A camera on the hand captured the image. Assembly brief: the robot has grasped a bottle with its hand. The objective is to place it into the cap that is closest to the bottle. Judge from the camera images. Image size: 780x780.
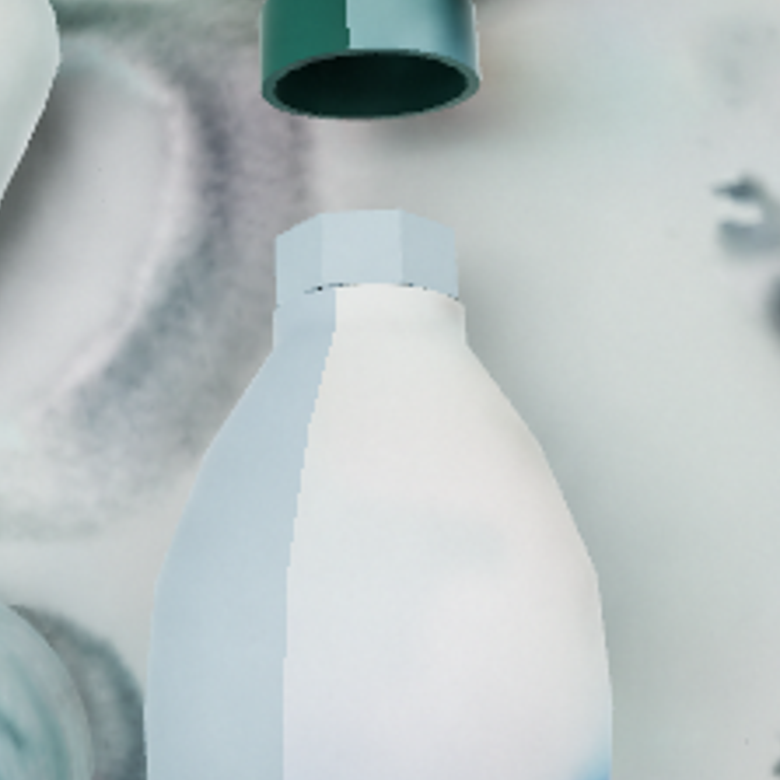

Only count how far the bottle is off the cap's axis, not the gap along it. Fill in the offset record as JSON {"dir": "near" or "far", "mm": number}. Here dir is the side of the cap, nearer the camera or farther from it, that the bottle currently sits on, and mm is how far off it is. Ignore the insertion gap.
{"dir": "far", "mm": 3}
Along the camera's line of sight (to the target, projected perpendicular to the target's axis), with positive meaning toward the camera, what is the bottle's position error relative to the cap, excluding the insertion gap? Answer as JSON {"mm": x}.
{"mm": -3}
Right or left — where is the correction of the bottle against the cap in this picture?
Right
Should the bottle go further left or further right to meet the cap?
right
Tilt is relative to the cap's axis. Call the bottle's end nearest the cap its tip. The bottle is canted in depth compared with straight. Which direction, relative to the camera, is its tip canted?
Away from the camera
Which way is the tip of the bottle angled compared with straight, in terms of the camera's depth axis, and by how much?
Away from the camera, 12°
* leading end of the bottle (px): [366, 244]
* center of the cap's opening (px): [370, 88]
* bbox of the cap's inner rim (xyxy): [273, 53, 467, 117]
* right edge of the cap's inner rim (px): [468, 86]
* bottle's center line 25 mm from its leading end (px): [371, 399]
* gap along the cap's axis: 25 mm
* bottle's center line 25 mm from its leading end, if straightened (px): [373, 402]
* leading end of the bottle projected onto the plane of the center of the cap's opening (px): [359, 95]
